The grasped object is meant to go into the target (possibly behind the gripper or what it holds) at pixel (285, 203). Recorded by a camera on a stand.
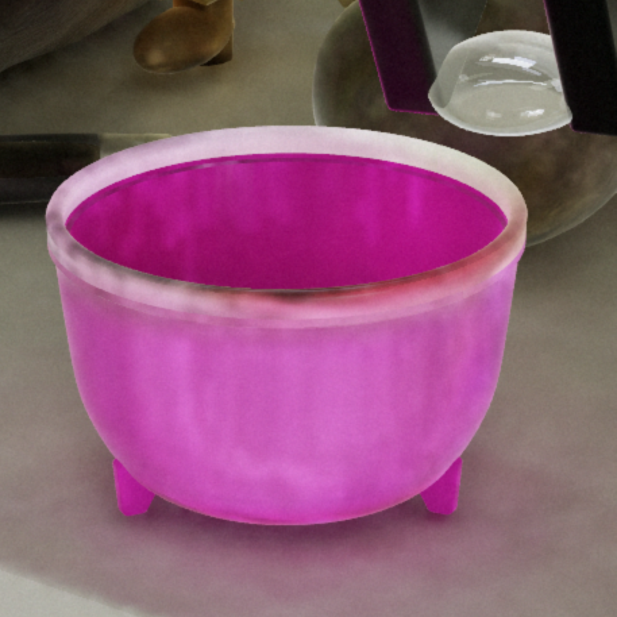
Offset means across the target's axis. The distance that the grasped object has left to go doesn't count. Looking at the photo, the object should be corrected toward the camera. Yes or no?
No
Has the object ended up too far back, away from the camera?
No
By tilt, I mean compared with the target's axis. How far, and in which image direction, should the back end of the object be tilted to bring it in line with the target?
2° to the right
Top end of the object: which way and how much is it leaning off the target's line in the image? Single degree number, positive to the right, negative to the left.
-2°
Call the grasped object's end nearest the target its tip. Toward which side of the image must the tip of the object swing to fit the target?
Left
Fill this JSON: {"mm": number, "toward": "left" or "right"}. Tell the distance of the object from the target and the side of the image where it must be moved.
{"mm": 27, "toward": "left"}
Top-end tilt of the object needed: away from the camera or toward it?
The top end needs tilting 7° away from the camera.
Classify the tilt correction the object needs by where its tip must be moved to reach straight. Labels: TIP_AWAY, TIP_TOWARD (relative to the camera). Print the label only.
TIP_TOWARD
